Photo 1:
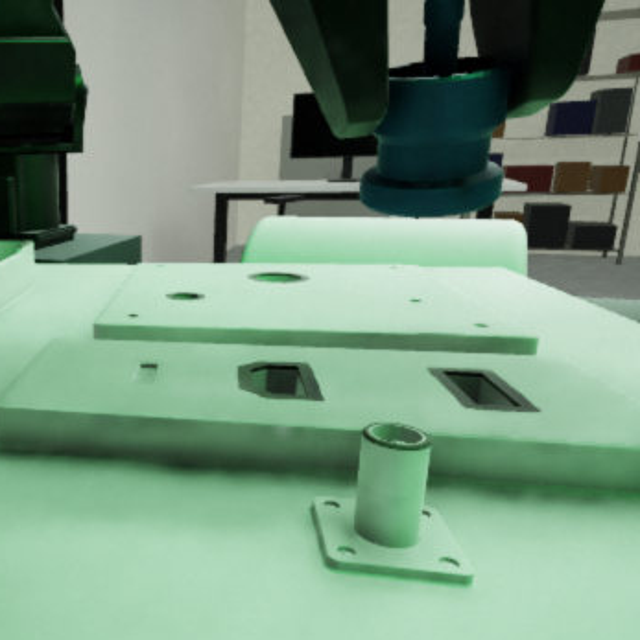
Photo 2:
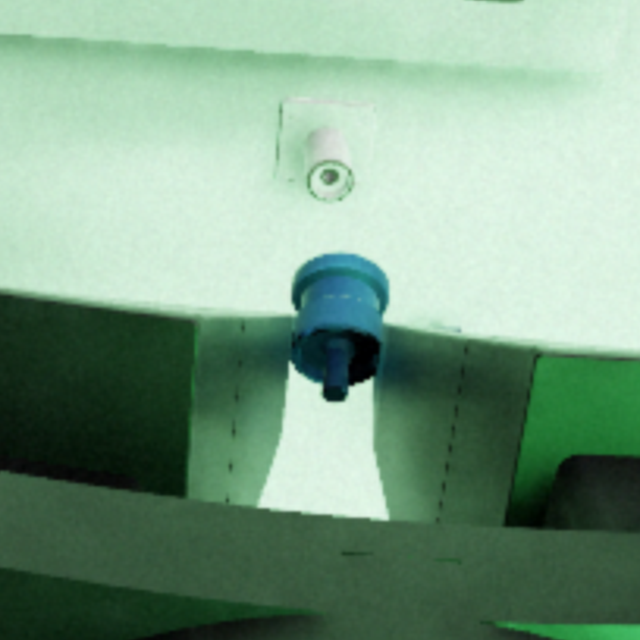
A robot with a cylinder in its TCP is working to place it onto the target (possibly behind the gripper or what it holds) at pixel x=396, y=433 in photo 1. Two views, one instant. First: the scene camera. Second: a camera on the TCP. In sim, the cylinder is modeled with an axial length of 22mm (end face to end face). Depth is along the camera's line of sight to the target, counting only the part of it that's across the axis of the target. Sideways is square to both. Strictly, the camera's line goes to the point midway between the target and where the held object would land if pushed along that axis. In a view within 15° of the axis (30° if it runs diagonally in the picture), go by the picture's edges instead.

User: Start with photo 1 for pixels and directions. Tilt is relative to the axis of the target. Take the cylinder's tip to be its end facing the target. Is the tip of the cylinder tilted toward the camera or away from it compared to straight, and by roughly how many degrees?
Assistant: Away from the camera, 14°

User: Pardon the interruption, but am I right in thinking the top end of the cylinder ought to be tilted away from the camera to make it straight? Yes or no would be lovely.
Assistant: Yes

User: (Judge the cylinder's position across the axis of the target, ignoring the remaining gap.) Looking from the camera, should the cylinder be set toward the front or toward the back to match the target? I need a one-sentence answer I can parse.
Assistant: It should be set toward the back.
